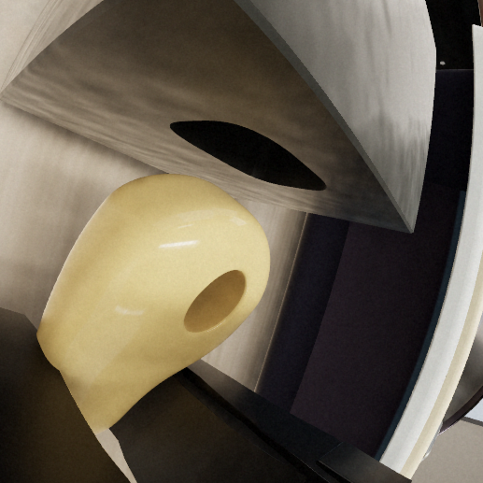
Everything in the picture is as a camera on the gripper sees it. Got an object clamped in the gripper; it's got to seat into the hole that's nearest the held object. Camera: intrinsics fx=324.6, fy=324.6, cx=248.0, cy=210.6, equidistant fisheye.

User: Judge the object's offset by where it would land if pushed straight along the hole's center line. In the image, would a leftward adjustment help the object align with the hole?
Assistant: No

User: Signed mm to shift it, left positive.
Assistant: -2 mm

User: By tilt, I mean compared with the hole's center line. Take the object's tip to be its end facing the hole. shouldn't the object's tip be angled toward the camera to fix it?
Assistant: no

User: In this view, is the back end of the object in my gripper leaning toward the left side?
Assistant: Yes

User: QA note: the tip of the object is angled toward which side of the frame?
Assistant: Right

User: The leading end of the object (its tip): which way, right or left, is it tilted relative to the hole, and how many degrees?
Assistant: Right, 20°

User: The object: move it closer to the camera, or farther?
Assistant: Farther
